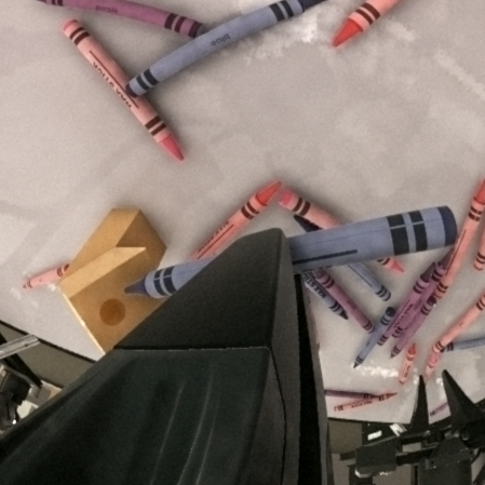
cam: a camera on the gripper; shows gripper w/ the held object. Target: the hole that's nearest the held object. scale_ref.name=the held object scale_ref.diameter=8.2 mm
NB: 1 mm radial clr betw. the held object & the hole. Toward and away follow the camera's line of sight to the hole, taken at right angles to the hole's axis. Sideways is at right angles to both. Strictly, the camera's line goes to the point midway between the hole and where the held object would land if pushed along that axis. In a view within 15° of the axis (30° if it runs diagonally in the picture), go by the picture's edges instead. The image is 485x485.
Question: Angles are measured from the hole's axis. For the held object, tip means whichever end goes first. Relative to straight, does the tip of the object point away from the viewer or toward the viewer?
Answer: toward

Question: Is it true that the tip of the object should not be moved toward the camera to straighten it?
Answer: Yes

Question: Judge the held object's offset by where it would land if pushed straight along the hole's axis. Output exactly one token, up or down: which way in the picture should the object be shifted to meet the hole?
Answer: down

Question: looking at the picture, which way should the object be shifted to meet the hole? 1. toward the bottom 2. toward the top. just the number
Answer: 1

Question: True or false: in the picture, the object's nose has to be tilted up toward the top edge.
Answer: True

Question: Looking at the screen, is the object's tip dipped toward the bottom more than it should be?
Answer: Yes

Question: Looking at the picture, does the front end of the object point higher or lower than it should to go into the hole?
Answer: lower
